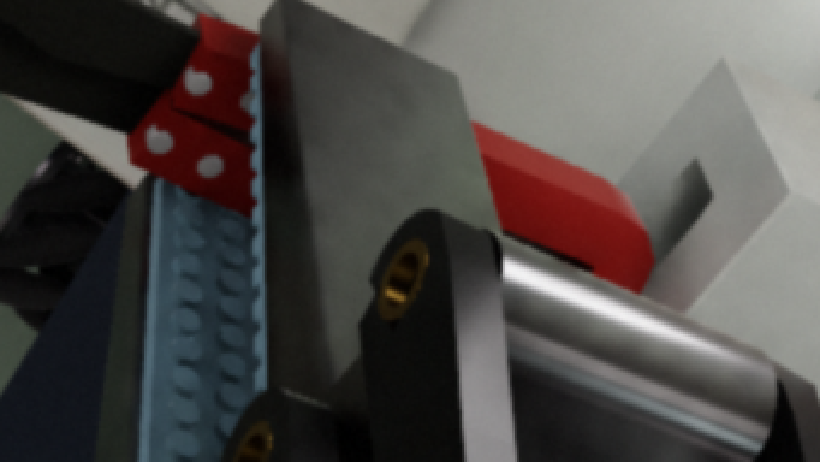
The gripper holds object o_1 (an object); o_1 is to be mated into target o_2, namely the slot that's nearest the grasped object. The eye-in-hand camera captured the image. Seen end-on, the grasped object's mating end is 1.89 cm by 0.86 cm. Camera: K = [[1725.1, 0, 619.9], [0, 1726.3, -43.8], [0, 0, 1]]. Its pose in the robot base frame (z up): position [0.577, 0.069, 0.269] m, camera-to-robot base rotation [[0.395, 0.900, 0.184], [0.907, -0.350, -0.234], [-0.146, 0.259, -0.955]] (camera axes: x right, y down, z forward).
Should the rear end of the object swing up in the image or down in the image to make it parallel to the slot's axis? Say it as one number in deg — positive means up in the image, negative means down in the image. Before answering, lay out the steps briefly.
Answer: Leading end at (629, 276)
50 mm back along its center line: (297, 140)
If it were straight, that would be at (295, 132)
The difference has a component of 6.4 px down in the image
At about 8.81 px/mm, that's 6.4 / 8.81 = 0.7 mm
Its rear end leans asin(0.7 / 50) = 1° that way, so its leading end points up in the image
So: +1
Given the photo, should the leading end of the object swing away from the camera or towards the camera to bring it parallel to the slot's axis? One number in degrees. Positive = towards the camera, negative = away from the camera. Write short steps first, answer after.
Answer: If it were straight, the object would be seen about 57° from end-on
It's seen about 55° from end-on
Its rear end leans 57 - 55 = 2° towards the camera, so its leading end points away from the camera
So: +2
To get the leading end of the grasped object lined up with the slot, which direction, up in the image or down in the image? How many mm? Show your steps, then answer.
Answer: Leading end at (629, 276), slot at (659, 230)
Gap along the axis ≈ 1.3 mm
Pushed straight in, it lands at (637, 279)
Its miss has a component of 53.8 px down in the image
Scale that way ≈ 7.79 px/mm
Offset = 53.8 / 7.79 = 6.9 mm
So: up, 6.9 mm
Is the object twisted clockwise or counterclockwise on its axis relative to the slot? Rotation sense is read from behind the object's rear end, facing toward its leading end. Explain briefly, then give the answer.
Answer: Across its leading end, its midline runs from (606, 307) to (654, 244)
Matched to the slot, that would run from (605, 305) to (655, 246)
So it's rolled about 4° counterclockwise
So: counterclockwise
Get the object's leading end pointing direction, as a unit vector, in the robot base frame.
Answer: [0.76, 0.44, -0.48]
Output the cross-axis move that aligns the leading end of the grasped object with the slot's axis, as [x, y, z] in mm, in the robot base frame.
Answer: [-4.3, 4.6, -2.9]
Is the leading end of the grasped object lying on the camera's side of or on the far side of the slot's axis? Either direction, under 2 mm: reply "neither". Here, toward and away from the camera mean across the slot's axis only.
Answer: neither
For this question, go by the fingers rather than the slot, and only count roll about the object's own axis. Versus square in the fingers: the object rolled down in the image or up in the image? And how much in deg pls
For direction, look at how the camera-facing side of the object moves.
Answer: up, 7°
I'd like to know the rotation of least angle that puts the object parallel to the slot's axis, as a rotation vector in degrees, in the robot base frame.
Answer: [1, -2, 0]
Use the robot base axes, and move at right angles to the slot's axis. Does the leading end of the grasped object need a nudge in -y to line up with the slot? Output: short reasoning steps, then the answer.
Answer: Move down in the image ≈ -6.9 mm, along [0.63, -0.64, 0.44]
Move away from the camera ≈ -0.2 mm, along [-0.10, -0.62, -0.78]
y: -6.9 × -0.64 + -0.2 × -0.62 = 4.5 mm
So: no
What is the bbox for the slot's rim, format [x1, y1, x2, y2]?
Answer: [607, 154, 715, 307]
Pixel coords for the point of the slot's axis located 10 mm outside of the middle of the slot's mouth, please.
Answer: (599, 203)
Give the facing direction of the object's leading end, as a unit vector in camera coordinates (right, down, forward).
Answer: [0.77, 0.40, 0.50]
